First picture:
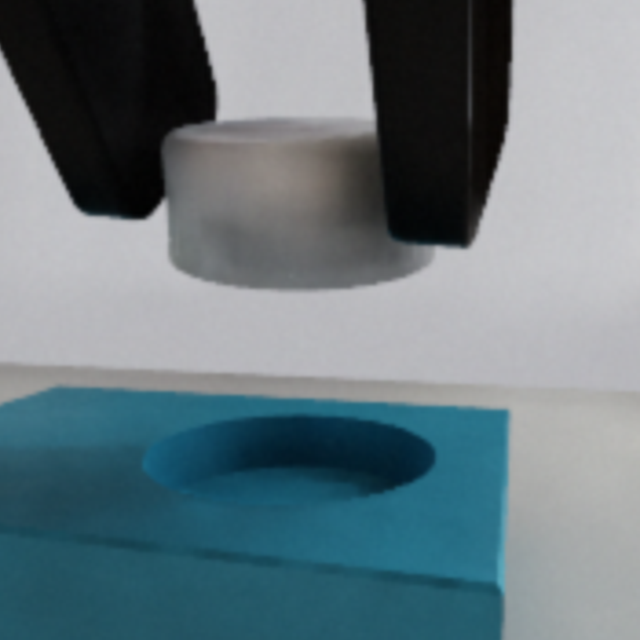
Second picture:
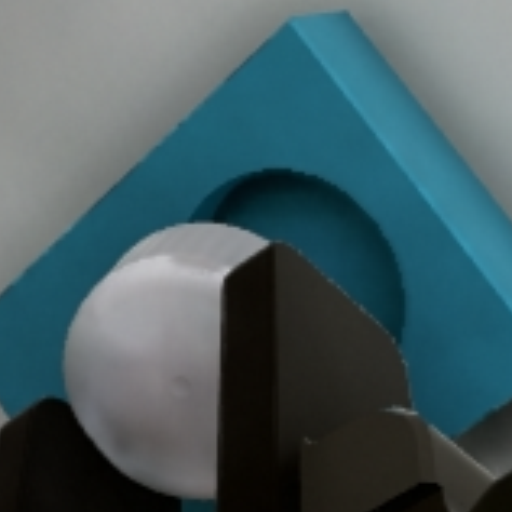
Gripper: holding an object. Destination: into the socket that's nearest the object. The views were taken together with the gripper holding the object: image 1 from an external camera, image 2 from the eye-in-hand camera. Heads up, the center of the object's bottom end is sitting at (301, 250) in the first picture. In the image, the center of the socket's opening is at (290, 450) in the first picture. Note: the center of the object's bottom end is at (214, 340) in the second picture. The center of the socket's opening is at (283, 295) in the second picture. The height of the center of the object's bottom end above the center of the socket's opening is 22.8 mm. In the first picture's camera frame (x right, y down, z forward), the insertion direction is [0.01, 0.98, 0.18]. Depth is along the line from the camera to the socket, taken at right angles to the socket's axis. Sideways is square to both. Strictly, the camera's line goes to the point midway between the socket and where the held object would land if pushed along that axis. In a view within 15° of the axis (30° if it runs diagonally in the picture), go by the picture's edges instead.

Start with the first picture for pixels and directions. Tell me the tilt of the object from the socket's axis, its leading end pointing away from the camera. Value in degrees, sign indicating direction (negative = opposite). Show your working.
If it were straight, the object would be seen about 89° from end-on
It's seen about 75° from end-on
Its rear end leans 89 - 75 = 14° nearer to the camera, so its leading end points further from the camera
Answer: +14
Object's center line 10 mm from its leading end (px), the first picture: (300, 153)
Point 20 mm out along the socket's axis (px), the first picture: (286, 275)
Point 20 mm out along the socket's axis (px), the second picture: (208, 335)
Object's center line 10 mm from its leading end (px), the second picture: (187, 377)
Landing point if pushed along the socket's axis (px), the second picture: (300, 293)
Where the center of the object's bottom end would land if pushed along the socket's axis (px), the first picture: (305, 455)
